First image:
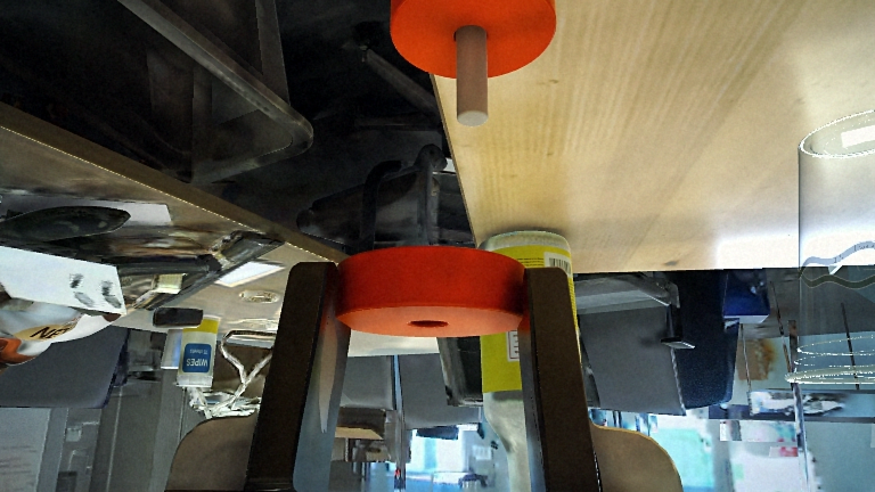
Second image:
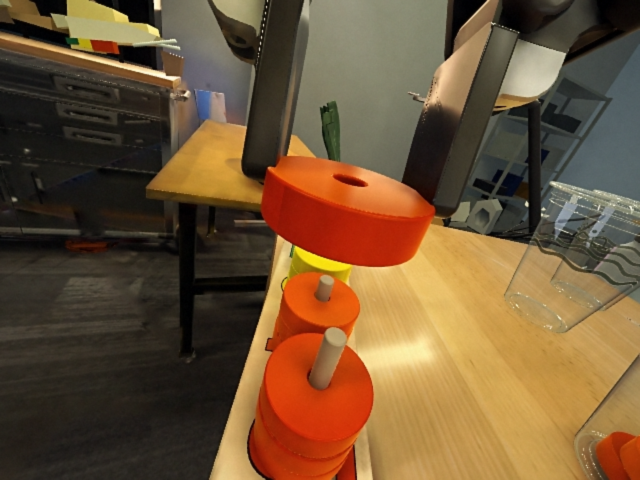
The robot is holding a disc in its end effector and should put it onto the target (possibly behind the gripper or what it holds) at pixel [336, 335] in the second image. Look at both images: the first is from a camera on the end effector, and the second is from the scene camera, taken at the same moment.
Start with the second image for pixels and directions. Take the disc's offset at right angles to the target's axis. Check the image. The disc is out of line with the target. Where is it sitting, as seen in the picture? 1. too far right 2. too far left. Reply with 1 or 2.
2
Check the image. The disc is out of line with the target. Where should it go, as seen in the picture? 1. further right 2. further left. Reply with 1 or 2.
1
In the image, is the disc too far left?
Yes
